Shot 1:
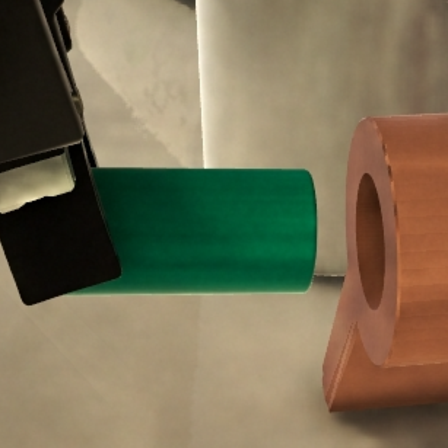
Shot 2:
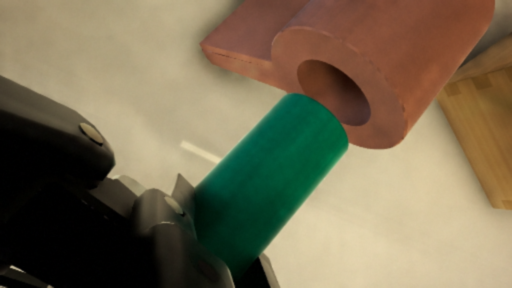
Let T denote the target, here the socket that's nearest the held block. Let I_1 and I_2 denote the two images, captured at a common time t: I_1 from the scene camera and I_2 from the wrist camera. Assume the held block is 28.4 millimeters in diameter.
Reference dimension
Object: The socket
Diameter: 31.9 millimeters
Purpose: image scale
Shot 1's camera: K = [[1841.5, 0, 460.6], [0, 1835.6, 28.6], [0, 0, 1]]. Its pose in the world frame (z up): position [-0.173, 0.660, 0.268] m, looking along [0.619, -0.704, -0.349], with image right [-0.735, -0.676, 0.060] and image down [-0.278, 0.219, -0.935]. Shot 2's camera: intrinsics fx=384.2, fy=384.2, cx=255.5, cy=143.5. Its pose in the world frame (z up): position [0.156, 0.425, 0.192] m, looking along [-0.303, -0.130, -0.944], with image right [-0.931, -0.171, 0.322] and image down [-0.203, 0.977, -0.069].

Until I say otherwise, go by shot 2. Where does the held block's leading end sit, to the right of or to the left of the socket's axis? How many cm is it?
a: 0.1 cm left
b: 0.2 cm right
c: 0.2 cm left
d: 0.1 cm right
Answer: b

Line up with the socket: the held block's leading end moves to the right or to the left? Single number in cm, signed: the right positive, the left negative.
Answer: -0.2

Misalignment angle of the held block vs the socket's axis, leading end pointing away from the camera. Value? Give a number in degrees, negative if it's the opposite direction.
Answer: 3

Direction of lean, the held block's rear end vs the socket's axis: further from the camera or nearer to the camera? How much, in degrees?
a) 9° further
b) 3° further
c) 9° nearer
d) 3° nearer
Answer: d

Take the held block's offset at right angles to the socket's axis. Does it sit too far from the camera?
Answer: No.
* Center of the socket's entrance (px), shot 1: (369, 241)
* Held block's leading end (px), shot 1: (307, 231)
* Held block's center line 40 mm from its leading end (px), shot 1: (130, 230)
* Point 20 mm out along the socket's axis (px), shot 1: (284, 247)
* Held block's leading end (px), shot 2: (314, 124)
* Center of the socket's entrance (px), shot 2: (332, 94)
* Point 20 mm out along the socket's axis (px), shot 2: (297, 133)
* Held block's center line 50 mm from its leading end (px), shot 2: (212, 236)
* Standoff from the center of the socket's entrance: 1.5 cm
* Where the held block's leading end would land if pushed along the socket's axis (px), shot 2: (340, 94)
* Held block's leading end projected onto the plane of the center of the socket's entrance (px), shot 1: (371, 227)
